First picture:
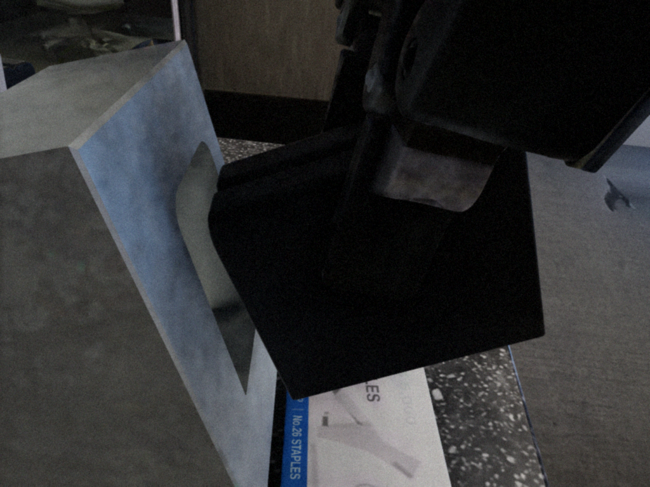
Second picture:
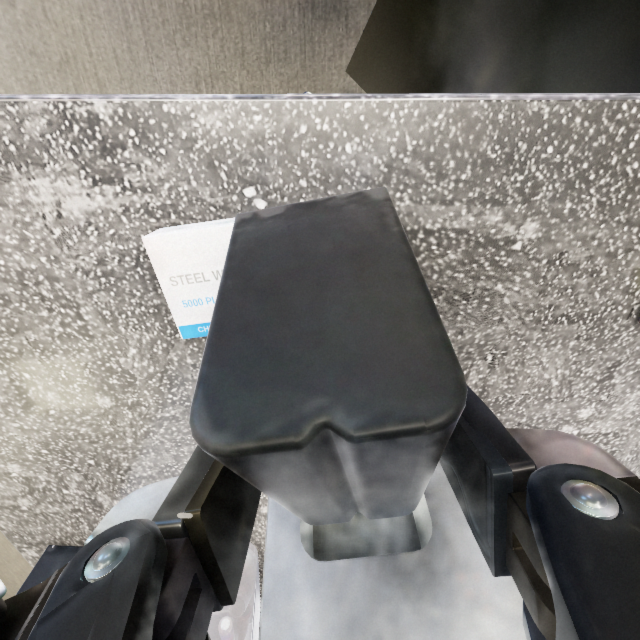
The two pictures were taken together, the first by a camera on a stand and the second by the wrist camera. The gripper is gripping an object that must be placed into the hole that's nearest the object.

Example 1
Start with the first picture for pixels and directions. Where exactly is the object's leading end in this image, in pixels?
x=254, y=279
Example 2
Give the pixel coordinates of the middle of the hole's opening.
x=225, y=264
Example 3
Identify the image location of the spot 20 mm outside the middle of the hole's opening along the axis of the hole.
x=297, y=252
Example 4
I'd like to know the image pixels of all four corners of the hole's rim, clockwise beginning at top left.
x=204, y=133, x=259, y=301, x=245, y=396, x=169, y=203
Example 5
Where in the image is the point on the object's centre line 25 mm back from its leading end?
x=340, y=254
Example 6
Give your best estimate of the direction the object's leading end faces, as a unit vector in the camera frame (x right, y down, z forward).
[-0.95, 0.28, 0.11]
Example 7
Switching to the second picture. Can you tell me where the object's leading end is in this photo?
x=348, y=424
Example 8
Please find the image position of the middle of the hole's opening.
x=354, y=452
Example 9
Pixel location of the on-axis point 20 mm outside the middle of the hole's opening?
x=352, y=423
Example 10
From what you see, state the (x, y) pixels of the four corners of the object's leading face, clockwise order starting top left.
x=295, y=362, x=386, y=350, x=426, y=516, x=296, y=528
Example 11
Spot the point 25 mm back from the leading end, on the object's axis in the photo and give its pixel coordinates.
x=341, y=393
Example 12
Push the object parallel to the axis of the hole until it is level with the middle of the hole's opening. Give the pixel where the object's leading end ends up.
x=349, y=433
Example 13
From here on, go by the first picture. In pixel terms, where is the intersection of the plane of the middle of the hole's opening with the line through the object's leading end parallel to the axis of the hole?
x=233, y=282
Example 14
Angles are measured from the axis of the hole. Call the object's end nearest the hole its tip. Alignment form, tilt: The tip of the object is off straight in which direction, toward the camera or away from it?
The tip is off straight by 2° away from the camera.
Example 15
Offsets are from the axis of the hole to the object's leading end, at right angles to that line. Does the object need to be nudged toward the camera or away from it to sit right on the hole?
Toward it
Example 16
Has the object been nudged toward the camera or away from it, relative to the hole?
Away from it
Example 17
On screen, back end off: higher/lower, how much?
Higher, 7°
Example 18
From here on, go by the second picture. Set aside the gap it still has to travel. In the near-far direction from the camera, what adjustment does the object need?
Move it nearer the camera.
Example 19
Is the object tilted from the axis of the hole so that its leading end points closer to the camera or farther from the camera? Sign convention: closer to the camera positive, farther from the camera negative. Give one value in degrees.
-7
